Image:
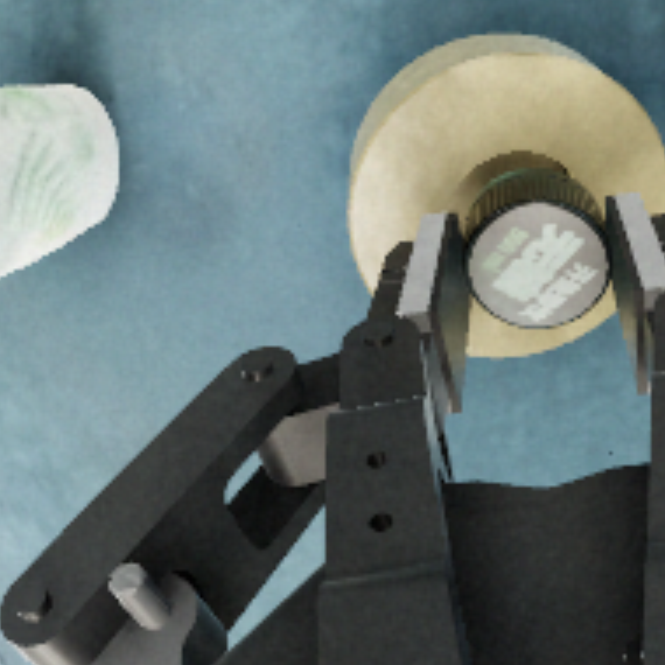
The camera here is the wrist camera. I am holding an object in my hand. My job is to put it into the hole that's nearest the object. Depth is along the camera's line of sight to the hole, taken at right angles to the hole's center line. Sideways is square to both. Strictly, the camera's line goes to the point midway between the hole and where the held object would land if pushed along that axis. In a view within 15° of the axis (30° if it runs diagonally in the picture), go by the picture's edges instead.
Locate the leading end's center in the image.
(534, 232)
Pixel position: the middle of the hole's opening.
(517, 219)
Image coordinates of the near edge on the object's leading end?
(503, 173)
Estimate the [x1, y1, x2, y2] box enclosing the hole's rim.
[447, 151, 584, 281]
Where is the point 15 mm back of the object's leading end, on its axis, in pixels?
(536, 266)
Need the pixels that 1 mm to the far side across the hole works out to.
3.9
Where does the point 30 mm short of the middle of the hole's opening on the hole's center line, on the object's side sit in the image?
(550, 280)
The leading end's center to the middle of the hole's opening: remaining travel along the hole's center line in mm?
8.8 mm
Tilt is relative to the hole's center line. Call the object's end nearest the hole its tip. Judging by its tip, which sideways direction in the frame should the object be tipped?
Left
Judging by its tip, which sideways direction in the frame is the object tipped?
Right
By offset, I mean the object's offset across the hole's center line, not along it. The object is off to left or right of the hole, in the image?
Right
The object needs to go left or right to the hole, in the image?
Left
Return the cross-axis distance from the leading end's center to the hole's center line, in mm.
2.1 mm
